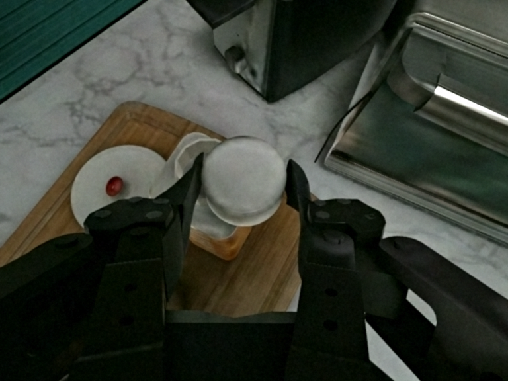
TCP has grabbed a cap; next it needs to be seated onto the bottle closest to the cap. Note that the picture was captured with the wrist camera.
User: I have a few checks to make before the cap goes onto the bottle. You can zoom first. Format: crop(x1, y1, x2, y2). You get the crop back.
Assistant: crop(110, 20, 370, 280)
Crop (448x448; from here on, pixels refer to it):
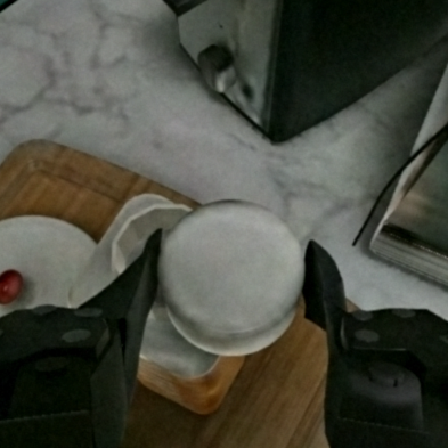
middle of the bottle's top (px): (167,254)
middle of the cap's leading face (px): (232,290)
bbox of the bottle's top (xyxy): [111, 204, 223, 307]
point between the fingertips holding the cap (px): (232,269)
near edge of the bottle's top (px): (172,308)
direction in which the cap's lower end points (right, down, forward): [-0.03, 0.31, 0.95]
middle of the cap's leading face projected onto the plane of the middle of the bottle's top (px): (232,293)
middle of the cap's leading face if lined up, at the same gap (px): (166,249)
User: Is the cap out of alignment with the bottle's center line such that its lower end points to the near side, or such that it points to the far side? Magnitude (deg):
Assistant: 0°
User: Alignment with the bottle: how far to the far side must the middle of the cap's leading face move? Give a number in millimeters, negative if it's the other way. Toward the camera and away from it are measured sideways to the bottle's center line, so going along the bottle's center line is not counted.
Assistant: 16.0
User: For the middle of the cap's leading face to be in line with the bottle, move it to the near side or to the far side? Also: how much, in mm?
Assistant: far side, 16.0 mm
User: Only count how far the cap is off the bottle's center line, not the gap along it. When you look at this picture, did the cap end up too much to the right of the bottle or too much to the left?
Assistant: right
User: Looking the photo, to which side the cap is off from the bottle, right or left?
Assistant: Right
